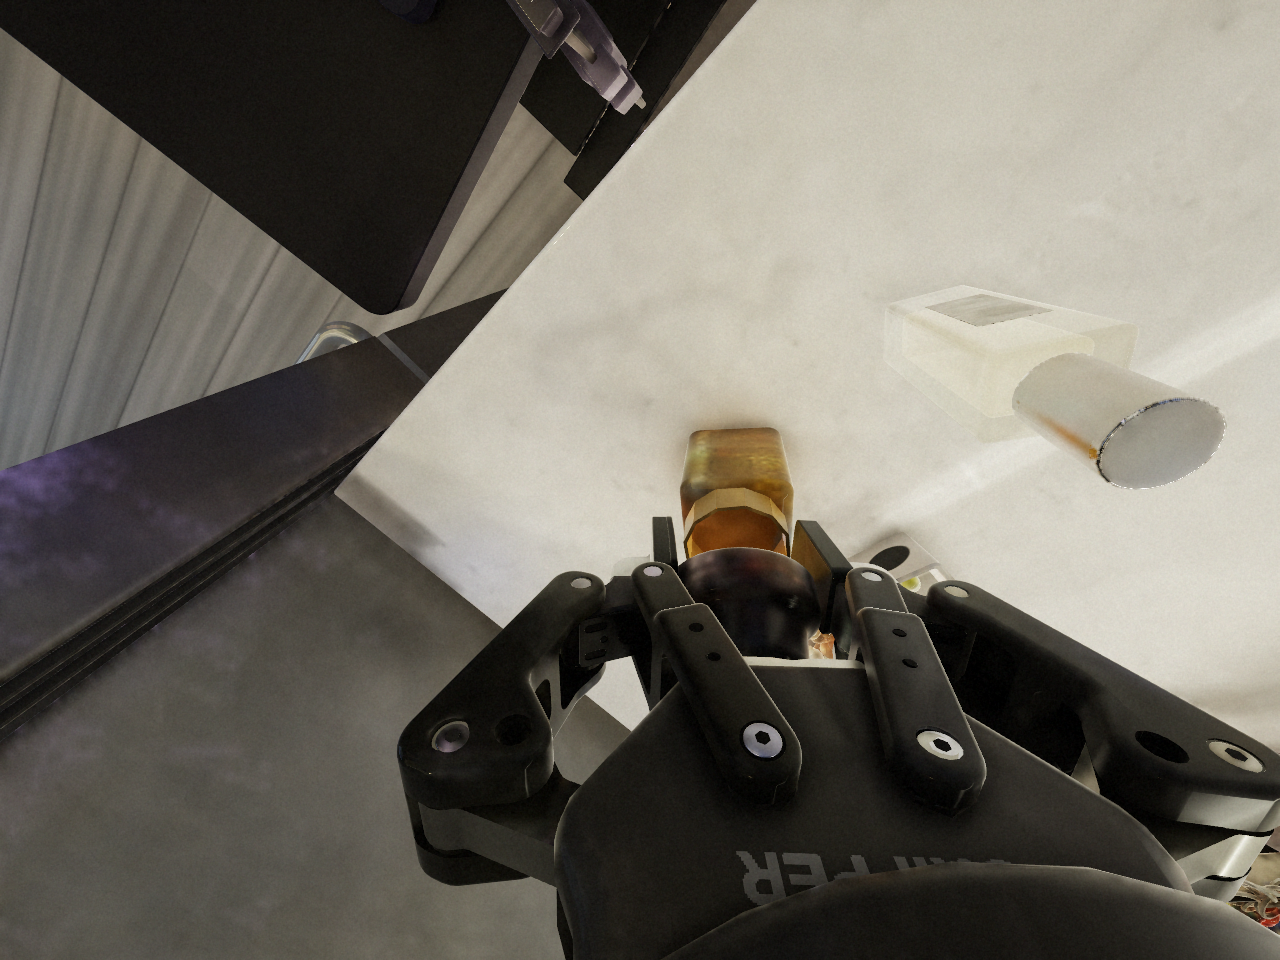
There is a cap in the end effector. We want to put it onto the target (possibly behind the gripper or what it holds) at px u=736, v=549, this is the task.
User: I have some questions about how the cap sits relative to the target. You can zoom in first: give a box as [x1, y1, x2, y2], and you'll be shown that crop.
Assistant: [570, 380, 880, 690]
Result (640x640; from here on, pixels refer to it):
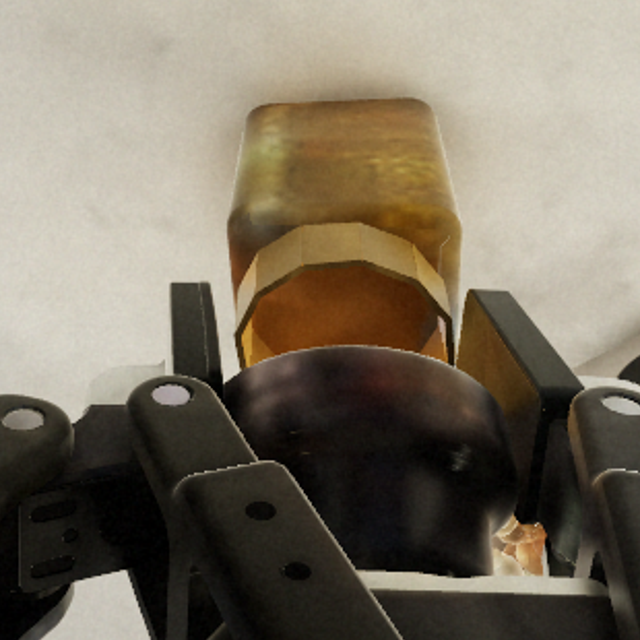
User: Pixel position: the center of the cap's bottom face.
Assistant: (348, 422)
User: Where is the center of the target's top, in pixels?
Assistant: (343, 350)
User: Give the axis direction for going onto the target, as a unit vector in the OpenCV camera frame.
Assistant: [0.14, -0.49, 0.86]
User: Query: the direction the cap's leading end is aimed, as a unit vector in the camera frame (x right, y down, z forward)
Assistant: [0.09, -0.70, 0.71]
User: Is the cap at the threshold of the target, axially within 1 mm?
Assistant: No
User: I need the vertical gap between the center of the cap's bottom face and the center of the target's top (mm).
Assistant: 22.0
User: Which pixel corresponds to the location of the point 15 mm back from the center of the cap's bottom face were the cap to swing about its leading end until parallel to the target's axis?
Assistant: (352, 493)
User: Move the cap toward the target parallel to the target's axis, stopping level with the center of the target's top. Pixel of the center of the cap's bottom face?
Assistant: (343, 337)
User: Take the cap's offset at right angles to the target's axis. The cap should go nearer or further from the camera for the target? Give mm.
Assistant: Further, 3.0 mm.
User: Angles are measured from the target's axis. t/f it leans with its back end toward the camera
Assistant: false
